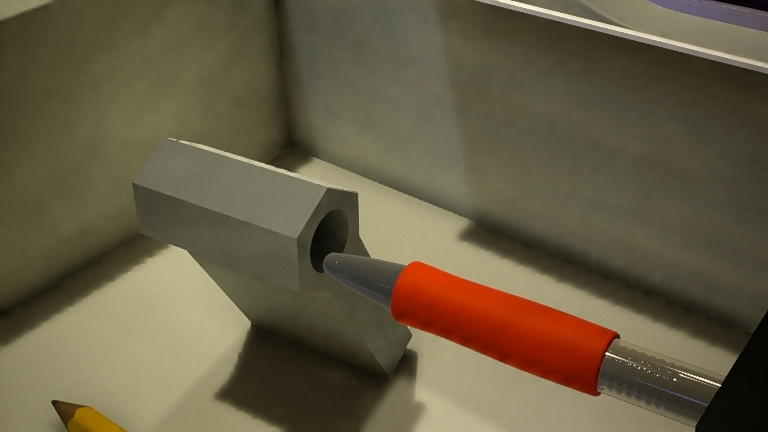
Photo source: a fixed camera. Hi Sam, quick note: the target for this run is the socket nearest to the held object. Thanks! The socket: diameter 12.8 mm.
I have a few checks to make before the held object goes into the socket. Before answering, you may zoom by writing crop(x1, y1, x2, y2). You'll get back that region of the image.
crop(210, 90, 550, 430)
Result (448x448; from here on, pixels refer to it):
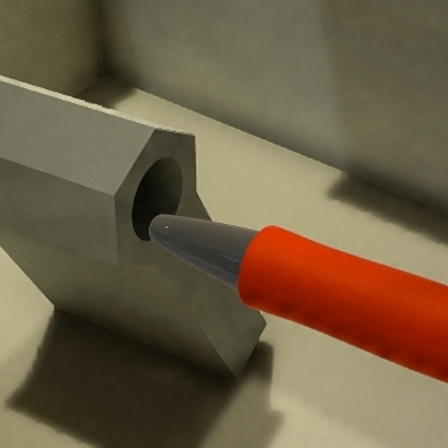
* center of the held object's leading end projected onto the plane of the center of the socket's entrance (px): (139, 221)
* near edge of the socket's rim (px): (136, 191)
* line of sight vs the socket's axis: 59°
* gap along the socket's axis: 3 mm

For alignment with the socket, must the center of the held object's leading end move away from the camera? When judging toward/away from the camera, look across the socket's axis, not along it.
yes

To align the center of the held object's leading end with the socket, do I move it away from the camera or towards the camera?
away

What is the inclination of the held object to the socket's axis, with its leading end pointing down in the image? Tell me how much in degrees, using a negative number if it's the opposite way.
-1

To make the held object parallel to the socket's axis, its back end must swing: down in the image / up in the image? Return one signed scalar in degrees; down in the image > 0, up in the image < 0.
-1
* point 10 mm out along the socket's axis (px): (215, 218)
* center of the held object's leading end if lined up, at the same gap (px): (173, 204)
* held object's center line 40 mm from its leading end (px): (409, 320)
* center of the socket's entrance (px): (157, 199)
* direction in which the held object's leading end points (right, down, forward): [-0.84, -0.28, 0.46]
